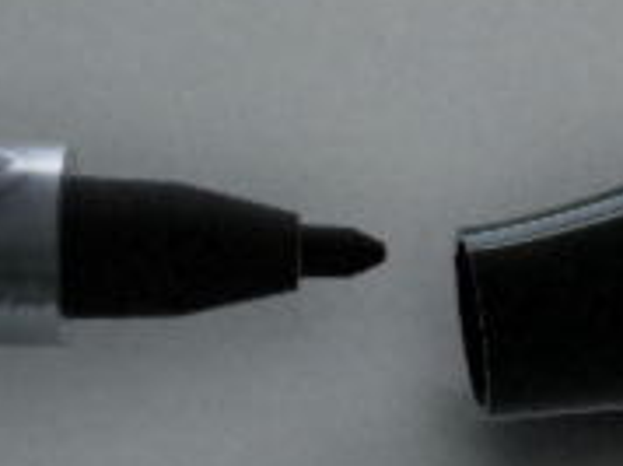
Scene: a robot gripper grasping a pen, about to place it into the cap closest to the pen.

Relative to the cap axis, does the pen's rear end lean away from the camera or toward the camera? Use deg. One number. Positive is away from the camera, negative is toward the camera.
0
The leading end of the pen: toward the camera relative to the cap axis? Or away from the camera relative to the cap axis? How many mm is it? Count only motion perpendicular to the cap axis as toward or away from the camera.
Unclear from this view: probably between 8.0 mm toward and 3.0 mm away. A closer look or another angle would help.
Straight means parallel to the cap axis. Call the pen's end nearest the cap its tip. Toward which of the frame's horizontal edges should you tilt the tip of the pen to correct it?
Toward the top edge
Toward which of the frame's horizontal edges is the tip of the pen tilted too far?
Toward the bottom edge
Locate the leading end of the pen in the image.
[387, 252]
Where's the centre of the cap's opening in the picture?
[471, 324]
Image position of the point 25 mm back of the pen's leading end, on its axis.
[53, 246]
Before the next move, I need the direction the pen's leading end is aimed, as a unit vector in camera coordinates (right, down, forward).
[0.99, 0.01, 0.15]
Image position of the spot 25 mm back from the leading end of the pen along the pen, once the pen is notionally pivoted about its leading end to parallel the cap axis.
[56, 294]
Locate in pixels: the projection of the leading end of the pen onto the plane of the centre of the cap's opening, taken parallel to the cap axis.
[466, 242]
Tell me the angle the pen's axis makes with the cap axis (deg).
8°
